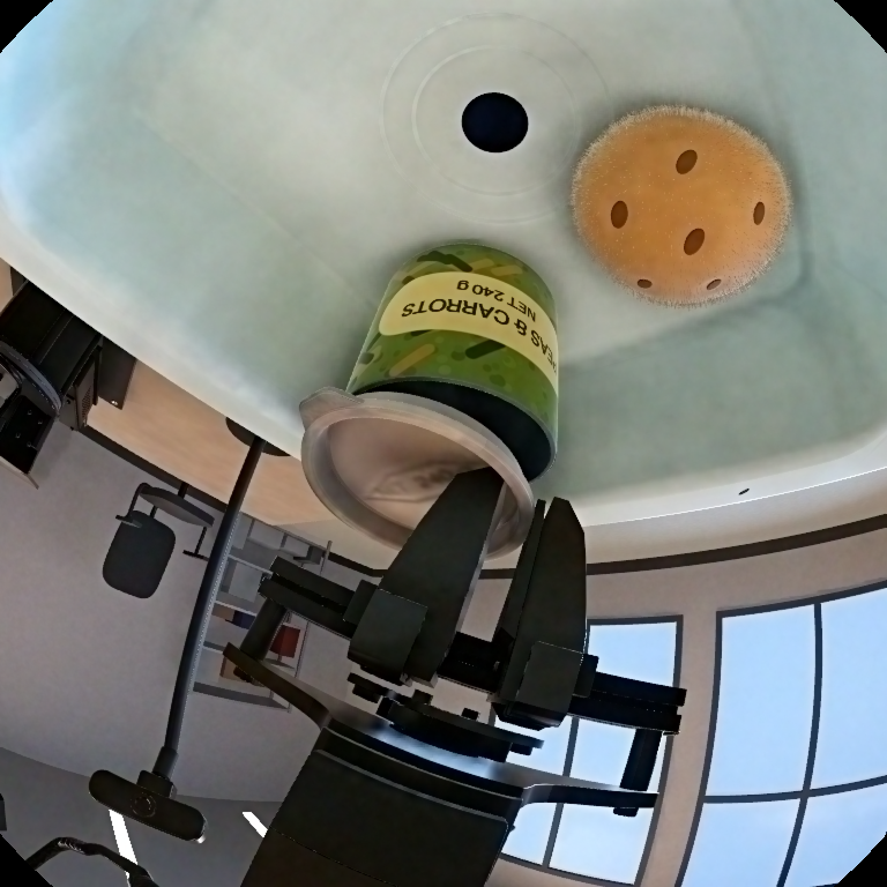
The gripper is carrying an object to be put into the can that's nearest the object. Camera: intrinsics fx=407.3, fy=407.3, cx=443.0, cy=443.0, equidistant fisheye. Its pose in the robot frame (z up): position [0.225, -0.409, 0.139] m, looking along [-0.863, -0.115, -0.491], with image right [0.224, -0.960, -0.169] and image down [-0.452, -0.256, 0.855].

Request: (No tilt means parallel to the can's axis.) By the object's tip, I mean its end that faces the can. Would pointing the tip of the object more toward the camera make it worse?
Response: No
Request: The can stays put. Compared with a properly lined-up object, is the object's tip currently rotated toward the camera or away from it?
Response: The tip is rotated 11° away from the camera.
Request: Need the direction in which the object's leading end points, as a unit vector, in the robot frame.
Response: [-0.18, -0.15, -0.97]
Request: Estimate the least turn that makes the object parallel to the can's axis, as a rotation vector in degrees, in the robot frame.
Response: [8, -10, 0]
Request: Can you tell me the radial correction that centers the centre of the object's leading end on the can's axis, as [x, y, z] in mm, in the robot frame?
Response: [0.8, -4.9, 0.0]
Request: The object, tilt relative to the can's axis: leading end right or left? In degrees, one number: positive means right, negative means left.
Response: +7
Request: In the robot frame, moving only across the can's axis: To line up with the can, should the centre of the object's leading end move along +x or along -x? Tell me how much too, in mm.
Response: +x, 1 mm
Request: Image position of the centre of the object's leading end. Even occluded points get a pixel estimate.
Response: (420, 475)
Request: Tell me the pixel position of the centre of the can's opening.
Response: (444, 448)
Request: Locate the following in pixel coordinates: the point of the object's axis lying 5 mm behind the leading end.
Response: (414, 489)
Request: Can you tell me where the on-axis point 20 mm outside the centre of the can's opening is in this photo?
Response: (431, 513)
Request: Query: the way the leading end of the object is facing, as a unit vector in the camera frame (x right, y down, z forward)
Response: [0.26, -0.71, 0.65]
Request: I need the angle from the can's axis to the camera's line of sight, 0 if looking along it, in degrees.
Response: 61°
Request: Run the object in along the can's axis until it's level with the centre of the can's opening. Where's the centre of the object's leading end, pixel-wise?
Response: (426, 445)
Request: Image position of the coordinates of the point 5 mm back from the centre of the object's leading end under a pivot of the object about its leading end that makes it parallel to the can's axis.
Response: (416, 491)
